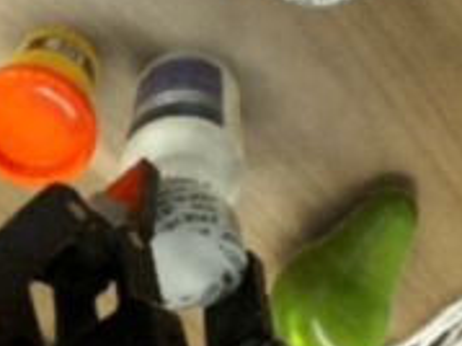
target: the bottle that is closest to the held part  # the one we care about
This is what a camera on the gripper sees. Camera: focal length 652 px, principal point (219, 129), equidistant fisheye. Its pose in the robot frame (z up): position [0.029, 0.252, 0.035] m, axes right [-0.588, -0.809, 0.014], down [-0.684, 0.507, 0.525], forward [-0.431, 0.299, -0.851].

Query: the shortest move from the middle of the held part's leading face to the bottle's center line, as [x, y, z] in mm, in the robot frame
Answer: [-3.7, 3.4, 0.0]
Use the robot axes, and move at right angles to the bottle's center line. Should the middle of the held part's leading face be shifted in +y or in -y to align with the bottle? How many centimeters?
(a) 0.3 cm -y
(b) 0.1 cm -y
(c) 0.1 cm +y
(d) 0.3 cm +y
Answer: d
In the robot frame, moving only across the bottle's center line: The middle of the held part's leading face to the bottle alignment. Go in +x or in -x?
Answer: -x
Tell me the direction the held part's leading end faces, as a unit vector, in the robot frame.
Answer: [-0.01, 0.01, -1.00]
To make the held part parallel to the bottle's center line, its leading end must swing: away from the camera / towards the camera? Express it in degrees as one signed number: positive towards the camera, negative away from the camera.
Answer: 1
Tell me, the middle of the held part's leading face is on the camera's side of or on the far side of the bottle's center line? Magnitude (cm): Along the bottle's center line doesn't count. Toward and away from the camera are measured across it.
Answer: camera's side, 0.5 cm
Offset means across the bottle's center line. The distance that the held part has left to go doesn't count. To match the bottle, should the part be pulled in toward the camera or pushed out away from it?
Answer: Pushed out
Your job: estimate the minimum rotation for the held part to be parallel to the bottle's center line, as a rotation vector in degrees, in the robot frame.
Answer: [-1, -1, 0]
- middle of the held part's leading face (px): (179, 229)
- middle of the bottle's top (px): (180, 211)
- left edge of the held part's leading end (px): (120, 225)
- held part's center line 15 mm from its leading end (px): (178, 260)
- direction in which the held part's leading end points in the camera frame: [-0.02, -0.51, 0.86]
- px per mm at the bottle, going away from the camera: 2.3
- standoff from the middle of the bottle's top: 1.5 cm
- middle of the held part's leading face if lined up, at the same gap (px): (178, 240)
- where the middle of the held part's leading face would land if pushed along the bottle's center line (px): (181, 200)
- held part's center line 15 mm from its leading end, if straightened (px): (178, 261)
